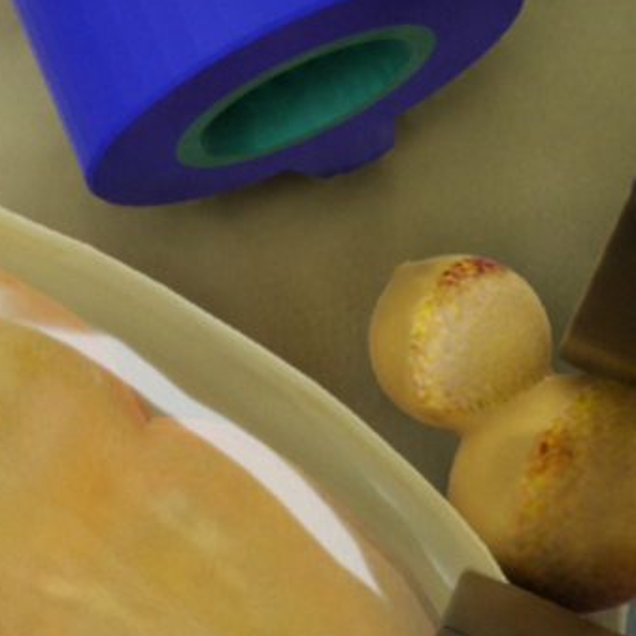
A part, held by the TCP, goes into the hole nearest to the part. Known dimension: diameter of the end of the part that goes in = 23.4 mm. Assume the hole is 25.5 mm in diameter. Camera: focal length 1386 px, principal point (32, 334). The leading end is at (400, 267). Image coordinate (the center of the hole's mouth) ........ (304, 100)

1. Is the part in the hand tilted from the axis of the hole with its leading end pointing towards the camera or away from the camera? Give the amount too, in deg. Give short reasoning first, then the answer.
If it were straight, the part would be seen about 81° from end-on
It's seen about 79° from end-on
Its rear end leans 81 - 79 = 2° towards the camera, so its leading end points away from the camera
Answer: 2° away
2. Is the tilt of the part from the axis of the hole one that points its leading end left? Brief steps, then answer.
Leading end at (400, 267)
30 mm back along its center line: (573, 492)
If it were straight, that would be at (517, 521)
The difference has a component of 63.2 px right
At about 9.91 px/mm, that's 63.2 / 9.91 = 6.4 mm
Its rear end leans asin(6.4 / 30) = 12° that way, so its leading end points left
Answer: yes
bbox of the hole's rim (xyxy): [199, 39, 411, 156]
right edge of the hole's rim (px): (412, 49)
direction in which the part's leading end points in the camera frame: [-0.52, -0.80, 0.30]
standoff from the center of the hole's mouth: 21.3 mm
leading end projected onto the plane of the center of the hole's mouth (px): (323, 99)
